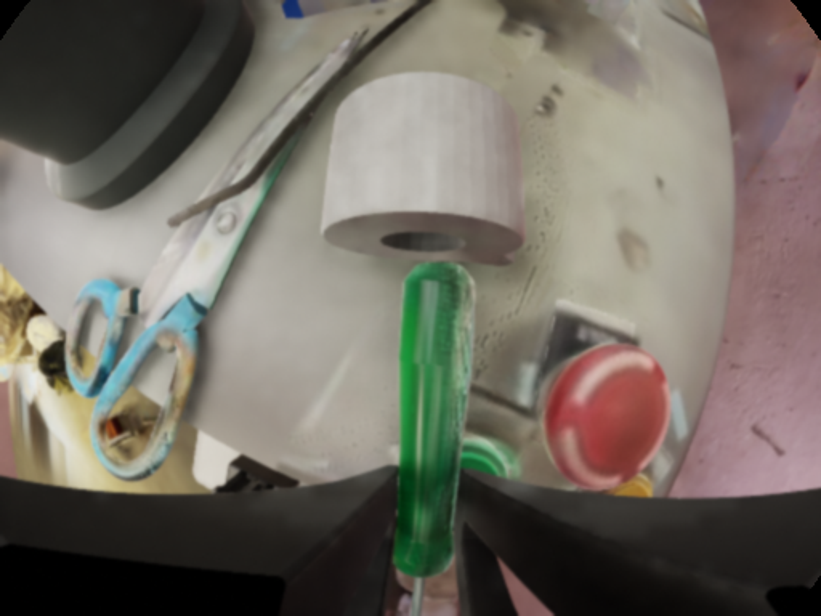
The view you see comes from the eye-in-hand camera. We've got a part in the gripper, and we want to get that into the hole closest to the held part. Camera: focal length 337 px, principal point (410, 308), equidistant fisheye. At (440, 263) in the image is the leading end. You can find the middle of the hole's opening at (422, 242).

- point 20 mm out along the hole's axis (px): (419, 336)
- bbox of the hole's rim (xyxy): [380, 231, 465, 251]
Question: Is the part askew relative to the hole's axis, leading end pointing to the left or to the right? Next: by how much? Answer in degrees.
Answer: 0 deg
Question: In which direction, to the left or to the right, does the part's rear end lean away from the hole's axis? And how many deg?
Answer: 0 deg
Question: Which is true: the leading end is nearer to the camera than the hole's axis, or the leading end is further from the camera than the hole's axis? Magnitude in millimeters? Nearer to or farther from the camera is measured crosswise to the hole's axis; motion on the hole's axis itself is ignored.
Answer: nearer, 1 mm
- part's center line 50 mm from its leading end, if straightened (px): (428, 487)
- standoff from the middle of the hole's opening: 5 mm
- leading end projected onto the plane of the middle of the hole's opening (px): (440, 242)
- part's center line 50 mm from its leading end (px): (427, 487)
